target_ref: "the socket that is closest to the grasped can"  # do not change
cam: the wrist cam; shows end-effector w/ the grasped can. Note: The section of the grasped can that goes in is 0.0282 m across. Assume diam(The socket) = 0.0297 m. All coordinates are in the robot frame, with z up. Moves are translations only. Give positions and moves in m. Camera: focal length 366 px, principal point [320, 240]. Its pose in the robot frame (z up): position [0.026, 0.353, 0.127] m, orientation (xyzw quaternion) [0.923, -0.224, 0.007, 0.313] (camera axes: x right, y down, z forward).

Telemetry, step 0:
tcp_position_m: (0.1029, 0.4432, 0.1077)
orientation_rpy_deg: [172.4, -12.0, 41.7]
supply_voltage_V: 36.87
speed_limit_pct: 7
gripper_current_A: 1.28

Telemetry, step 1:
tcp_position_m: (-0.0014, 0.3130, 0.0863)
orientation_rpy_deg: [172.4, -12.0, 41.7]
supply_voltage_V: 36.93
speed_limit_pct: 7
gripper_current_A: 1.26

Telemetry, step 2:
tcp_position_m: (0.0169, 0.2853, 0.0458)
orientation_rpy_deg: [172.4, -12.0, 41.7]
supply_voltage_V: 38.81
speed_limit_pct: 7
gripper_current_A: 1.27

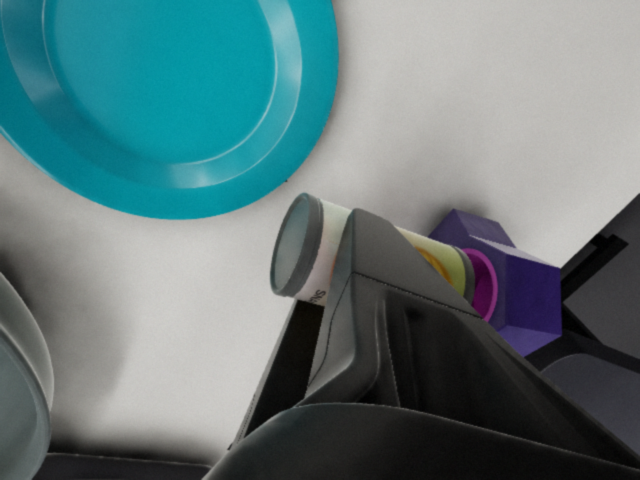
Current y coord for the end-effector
0.2853 m

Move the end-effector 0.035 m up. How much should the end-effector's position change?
(0.0000, 0.0000, 0.0350)

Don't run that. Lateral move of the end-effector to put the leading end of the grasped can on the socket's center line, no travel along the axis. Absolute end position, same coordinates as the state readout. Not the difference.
(0.0103, 0.2789, 0.0315)

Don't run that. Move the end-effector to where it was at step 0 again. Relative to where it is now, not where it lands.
(0.0860, 0.1579, 0.0619)
